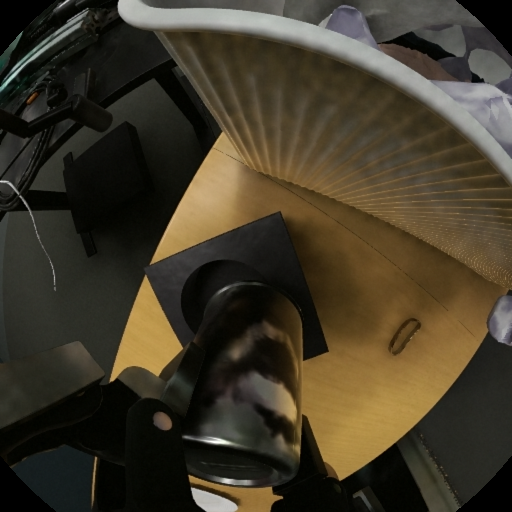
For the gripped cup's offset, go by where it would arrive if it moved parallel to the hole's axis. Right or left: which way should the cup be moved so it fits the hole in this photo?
left
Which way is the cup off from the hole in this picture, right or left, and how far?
Right, 18.7 mm
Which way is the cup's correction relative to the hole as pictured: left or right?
Left
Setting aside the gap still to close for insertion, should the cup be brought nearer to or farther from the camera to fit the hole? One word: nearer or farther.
nearer
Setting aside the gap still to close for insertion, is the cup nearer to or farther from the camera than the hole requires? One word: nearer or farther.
farther
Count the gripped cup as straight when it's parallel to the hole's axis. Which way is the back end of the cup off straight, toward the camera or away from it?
Away from the camera, by 7.5°.
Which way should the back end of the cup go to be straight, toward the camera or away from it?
Toward the camera, by 7.5°.
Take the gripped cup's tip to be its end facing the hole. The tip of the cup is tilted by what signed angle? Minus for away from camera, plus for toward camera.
+7.5°
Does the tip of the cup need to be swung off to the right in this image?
No.
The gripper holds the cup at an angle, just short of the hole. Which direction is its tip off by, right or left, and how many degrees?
Right, 2.6 degrees
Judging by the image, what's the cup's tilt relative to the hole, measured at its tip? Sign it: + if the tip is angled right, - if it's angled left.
2.6°
